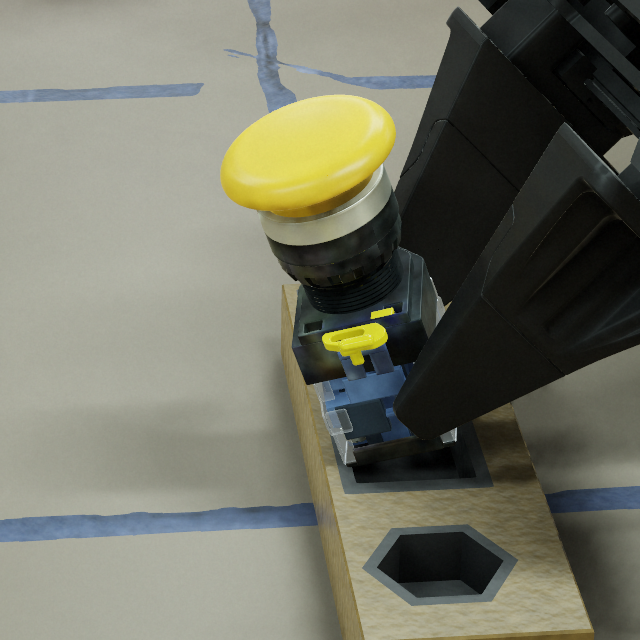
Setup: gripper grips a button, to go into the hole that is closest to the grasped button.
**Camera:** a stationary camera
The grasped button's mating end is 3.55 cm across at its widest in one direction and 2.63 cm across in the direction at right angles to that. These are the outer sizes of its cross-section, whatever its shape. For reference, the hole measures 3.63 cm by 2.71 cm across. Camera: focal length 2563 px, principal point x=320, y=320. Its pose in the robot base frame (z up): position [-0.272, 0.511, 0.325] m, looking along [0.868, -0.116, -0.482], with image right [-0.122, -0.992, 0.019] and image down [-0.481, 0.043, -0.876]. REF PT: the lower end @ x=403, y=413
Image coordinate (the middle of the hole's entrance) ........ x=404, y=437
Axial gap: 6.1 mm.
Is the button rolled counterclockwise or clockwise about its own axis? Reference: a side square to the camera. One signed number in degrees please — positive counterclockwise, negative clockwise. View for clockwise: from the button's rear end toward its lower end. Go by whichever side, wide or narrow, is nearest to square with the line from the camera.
-14
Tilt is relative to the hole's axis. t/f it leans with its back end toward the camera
true
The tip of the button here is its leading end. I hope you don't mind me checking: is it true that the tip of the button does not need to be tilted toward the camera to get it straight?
No
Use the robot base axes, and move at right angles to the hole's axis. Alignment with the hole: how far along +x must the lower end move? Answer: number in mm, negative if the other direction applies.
-1
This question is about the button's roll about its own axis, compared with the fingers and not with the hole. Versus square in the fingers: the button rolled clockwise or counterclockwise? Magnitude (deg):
Clockwise, 19°
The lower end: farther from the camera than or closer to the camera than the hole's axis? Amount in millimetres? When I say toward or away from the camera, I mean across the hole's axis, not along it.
Farther, 1 mm
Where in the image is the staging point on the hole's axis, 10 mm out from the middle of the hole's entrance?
x=405, y=400
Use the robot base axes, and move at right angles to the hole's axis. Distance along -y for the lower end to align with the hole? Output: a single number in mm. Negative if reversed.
0
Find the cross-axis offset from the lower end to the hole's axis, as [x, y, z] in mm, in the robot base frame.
[-0.6, -0.2, 0.0]
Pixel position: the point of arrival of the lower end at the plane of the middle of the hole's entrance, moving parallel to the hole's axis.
x=402, y=436
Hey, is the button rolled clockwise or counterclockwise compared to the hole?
Clockwise
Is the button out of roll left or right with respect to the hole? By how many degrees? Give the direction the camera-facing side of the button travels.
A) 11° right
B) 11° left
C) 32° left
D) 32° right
B
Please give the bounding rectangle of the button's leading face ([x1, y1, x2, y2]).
[344, 358, 460, 471]
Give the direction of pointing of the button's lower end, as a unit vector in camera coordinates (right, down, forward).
[0.30, 0.78, 0.54]
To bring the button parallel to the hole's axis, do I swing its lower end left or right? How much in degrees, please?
Left, 18°
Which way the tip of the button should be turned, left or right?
It should be turned to the left.
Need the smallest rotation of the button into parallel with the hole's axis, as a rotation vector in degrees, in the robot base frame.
[19, 3, 0]
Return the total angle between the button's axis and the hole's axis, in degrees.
20°
